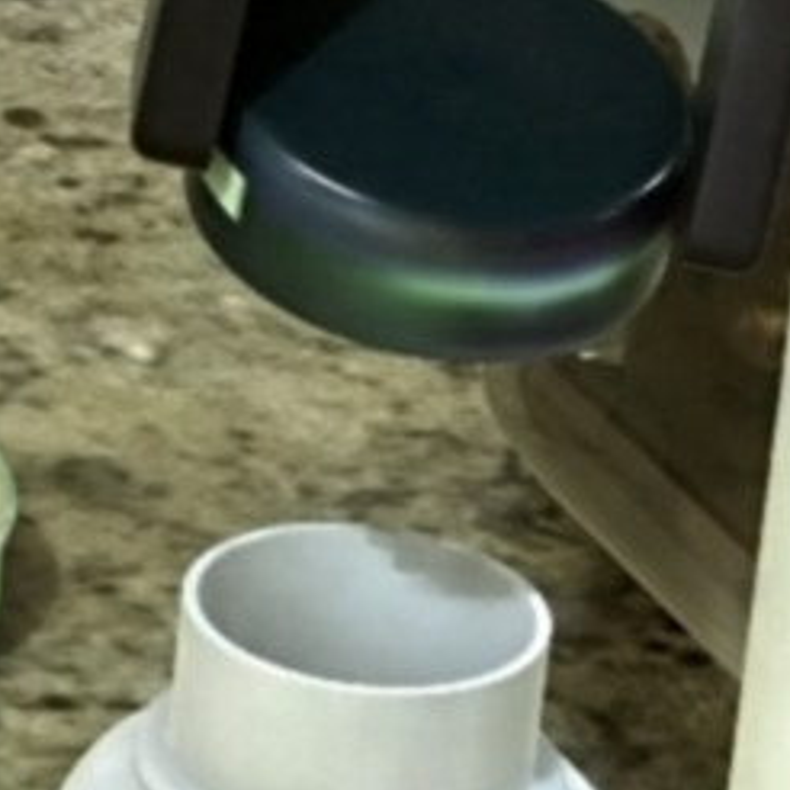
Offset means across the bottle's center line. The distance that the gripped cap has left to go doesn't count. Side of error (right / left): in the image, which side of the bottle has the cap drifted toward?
Right

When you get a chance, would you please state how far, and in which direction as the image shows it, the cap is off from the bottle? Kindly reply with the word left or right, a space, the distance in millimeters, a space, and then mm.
right 1.1 mm

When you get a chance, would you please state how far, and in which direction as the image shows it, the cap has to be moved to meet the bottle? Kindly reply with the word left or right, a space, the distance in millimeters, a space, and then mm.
left 1.1 mm

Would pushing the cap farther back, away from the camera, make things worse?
No

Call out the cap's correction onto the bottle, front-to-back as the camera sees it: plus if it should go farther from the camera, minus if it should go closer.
+3.0 mm

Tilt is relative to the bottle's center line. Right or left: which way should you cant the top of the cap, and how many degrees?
Left, 4 degrees

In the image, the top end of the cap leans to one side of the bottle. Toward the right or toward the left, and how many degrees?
Toward the right, 4°

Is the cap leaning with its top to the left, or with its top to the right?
Top to the right

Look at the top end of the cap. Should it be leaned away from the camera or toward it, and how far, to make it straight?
Away from the camera, 13 degrees

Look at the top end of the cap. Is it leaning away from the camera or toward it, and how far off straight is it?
Toward the camera, 13 degrees

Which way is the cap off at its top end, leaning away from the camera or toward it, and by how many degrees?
Toward the camera, 13°
